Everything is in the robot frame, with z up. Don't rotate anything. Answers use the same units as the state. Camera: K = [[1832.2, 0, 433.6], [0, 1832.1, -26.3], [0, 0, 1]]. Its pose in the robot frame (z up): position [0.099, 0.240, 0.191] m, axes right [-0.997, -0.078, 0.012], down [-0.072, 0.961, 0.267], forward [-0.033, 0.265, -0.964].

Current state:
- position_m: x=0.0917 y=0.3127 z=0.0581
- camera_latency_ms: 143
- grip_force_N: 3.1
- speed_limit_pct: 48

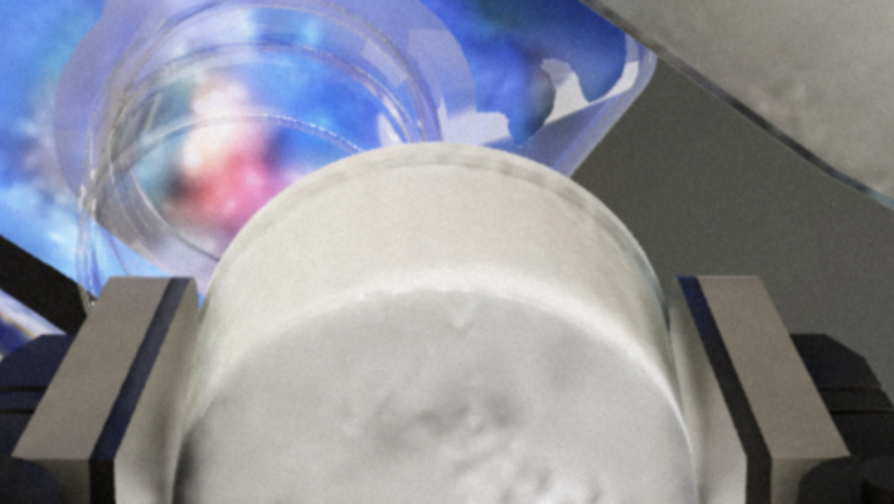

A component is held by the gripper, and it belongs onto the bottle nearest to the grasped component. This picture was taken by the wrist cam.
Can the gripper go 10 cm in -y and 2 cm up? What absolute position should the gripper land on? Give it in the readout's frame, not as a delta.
x=0.0917 y=0.2127 z=0.0781
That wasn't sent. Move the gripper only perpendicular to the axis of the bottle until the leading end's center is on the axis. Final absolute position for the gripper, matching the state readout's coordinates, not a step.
x=0.1086 y=0.3144 z=0.0581
